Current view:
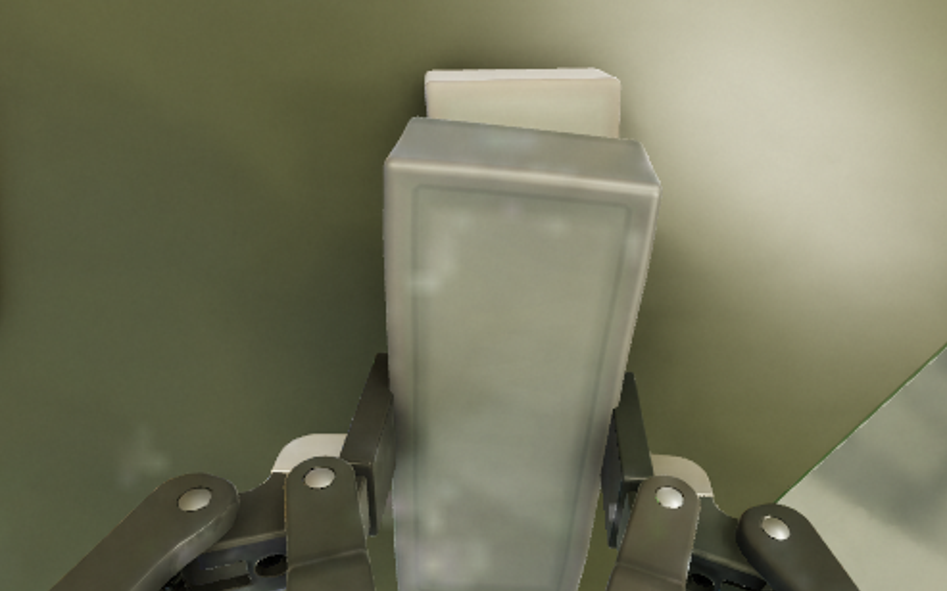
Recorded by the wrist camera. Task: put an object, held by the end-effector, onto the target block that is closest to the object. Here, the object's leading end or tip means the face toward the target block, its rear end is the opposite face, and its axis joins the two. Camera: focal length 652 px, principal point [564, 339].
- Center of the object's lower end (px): [506, 363]
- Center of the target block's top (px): [531, 309]
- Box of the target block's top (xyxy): [426, 79, 624, 485]
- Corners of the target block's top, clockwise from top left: [426, 82], [624, 79], [606, 468], [460, 485]
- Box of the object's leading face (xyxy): [409, 112, 643, 525]
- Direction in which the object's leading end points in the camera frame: [-0.04, -0.56, 0.83]
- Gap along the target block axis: 19.2 mm
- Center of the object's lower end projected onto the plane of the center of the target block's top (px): [500, 331]
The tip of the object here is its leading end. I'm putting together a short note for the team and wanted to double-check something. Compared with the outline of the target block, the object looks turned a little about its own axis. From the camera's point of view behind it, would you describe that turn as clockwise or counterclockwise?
Clockwise
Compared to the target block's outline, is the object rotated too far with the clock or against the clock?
with
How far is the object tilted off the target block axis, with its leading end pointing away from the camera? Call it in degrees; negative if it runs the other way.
-5
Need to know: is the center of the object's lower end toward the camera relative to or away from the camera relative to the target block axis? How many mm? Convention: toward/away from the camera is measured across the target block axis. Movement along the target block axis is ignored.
Away, 4.4 mm
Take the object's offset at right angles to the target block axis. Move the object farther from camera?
No
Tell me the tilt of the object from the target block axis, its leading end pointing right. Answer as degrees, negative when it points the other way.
9
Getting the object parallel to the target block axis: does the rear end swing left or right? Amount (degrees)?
Right, 9 degrees
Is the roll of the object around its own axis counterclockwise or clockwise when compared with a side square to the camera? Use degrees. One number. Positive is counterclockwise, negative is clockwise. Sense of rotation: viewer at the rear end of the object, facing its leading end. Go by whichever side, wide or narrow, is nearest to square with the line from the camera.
-2
